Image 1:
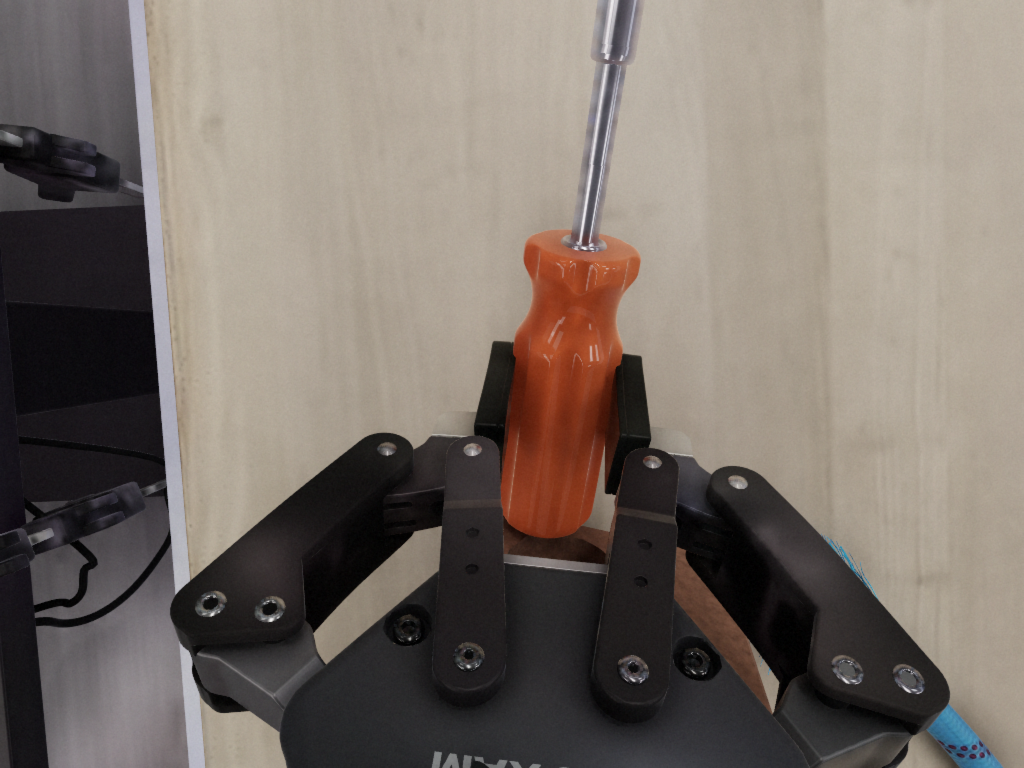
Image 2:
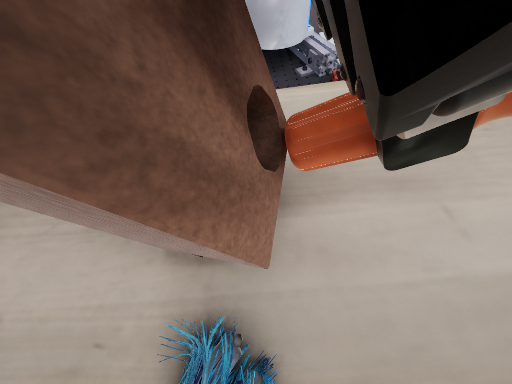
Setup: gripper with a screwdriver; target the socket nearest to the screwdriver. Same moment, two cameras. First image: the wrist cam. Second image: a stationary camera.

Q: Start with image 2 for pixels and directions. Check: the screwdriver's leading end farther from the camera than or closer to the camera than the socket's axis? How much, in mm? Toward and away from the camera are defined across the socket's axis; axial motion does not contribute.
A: farther, 18.8 mm
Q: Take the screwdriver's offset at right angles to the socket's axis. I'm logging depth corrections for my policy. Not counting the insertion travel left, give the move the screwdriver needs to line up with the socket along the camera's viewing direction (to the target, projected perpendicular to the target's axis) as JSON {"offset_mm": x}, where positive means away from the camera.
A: {"offset_mm": -18.8}
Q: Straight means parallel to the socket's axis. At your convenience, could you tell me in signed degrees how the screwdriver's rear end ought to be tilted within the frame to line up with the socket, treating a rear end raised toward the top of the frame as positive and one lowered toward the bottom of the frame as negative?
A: -7°
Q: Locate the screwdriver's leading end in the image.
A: (291, 146)
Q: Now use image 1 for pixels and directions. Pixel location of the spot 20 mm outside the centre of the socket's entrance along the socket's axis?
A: (584, 513)
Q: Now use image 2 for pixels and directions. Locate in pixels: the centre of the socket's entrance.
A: (268, 131)
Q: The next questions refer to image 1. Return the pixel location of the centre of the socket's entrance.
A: (566, 570)
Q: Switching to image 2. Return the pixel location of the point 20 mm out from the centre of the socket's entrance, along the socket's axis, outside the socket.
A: (318, 119)
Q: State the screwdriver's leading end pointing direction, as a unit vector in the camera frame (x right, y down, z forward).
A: [-0.87, 0.17, 0.47]
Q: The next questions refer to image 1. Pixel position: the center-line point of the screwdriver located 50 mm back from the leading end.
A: (564, 370)
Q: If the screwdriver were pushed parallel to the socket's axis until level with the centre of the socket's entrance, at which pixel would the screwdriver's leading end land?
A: (539, 525)
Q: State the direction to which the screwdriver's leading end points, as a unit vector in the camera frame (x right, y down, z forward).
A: [-0.10, 0.88, 0.46]
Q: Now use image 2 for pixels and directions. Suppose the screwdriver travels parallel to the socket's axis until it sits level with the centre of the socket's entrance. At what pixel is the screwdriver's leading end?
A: (283, 148)
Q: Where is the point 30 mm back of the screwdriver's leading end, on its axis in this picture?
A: (357, 126)
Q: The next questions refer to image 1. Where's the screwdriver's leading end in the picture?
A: (542, 515)
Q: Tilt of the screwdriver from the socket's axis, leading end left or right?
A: right
